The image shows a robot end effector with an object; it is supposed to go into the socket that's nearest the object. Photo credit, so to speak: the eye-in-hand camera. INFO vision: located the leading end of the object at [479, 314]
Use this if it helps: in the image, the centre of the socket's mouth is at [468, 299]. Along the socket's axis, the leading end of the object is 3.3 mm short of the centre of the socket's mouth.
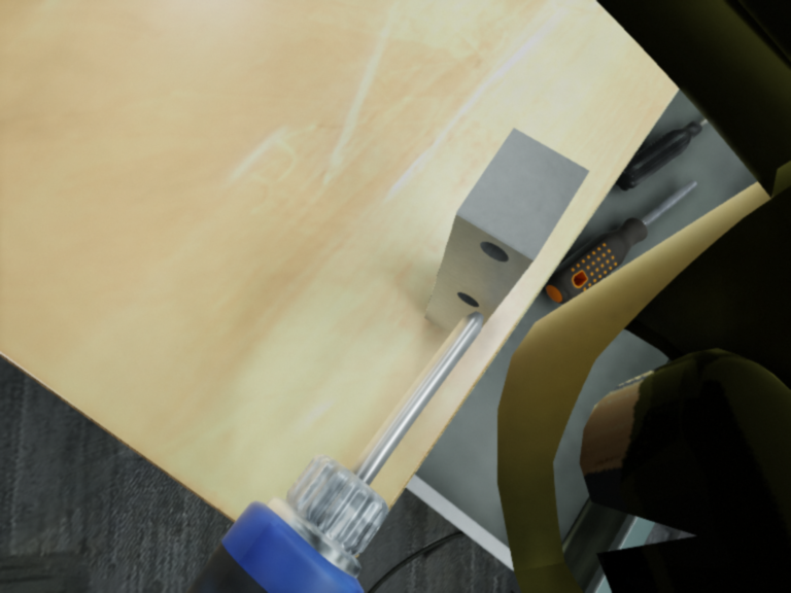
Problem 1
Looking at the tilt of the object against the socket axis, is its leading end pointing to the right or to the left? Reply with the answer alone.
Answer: right
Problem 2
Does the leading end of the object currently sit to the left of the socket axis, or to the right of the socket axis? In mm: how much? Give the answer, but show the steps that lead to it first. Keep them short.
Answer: Leading end at [479, 314], socket at [468, 299]
Gap along the axis ≈ 3.3 mm
Pushed straight in, it lands at [485, 305]
Its miss has a component of 17.4 px to the right
Scale that way ≈ 3.4 px/mm
Offset = 17.4 / 3.4 = 5.1 mm
Final answer: right, 5.1 mm
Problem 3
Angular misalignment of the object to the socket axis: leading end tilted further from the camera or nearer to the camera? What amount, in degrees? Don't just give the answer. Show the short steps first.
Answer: If it were straight, the object would be seen about 73° from end-on
It's seen about 68° from end-on
Its tail end leans 73 - 68 = 5° nearer to the camera, so its leading end points further from the camera
Final answer: further, 5°
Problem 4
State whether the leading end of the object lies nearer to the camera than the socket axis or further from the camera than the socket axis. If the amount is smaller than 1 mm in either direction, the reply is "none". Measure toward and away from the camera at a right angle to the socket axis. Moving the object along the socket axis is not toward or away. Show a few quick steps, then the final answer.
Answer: Leading end at [479, 314], socket at [468, 299]
Gap along the axis ≈ 3.3 mm
Pushed straight in, it lands at [485, 305]
Its miss has a component of 4.0 px nearer to the camera
Scale that way ≈ 1.05 px/mm
Offset = 4.0 / 1.05 = 3.8 mm
Final answer: nearer
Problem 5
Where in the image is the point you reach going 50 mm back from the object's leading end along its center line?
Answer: [373, 455]
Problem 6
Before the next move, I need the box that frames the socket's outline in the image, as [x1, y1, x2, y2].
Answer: [457, 292, 478, 307]
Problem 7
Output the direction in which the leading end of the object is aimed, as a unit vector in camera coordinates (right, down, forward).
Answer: [0.60, -0.73, 0.32]
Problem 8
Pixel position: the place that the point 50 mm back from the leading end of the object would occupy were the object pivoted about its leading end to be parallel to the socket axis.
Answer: [384, 464]
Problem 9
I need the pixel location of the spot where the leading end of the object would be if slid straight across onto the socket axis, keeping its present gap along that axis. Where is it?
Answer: [462, 308]
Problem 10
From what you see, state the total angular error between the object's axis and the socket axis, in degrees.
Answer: 7°
